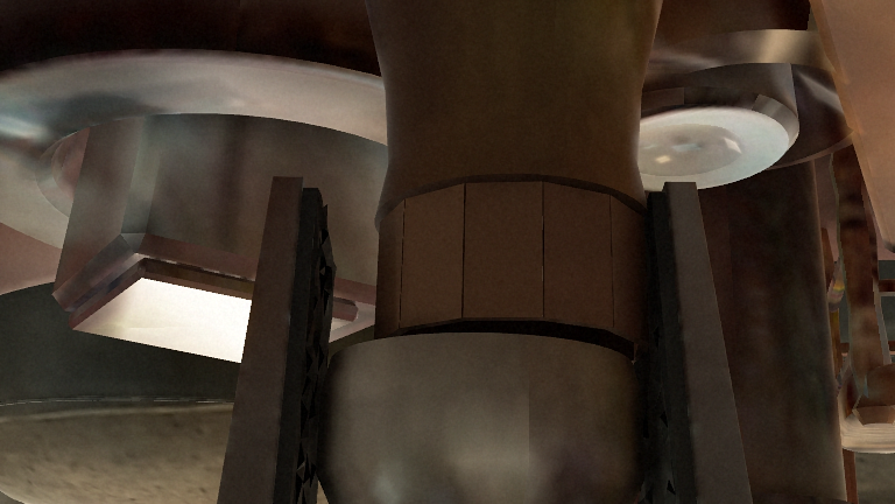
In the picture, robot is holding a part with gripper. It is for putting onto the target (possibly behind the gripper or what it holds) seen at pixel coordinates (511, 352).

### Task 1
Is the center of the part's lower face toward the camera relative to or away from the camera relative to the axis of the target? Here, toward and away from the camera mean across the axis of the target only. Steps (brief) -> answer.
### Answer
Leading end at (480, 367), target at (511, 352)
Gap along the axis ≈ 1.7 mm
Pushed straight on, it lands at (480, 354)
Its miss has a component of 2.5 px away from the camera
Scale that way ≈ 1.71 px/mm
Offset = 2.5 / 1.71 = 1.5 mm
=> Away

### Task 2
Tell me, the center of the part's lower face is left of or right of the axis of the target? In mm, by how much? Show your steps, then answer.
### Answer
Leading end at (480, 367), target at (511, 352)
Gap along the axis ≈ 1.7 mm
Pushed straight on, it lands at (480, 354)
Its miss has a component of 30.3 px left
Scale that way ≈ 7.42 px/mm
Offset = 30.3 / 7.42 = 4.1 mm
=> Left, 4.1 mm

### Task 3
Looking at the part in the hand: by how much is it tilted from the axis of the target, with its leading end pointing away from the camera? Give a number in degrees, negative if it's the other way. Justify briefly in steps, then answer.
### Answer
Leading end at (480, 367)
10 mm back along its center line: (479, 442)
If it were straight, that would be at (479, 441)
The difference has a component of 0.2 px away from the camera
At about 1.12 px/mm, that's 0.2 / 1.12 = 0.2 mm
Its tail end leans asin(0.2 / 10) = 1° that way, so its leading end points toward the camera
=> -1

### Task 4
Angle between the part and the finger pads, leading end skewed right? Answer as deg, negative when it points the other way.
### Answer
0
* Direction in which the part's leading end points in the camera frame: [0.02, -0.95, 0.31]
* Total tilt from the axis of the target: 1°
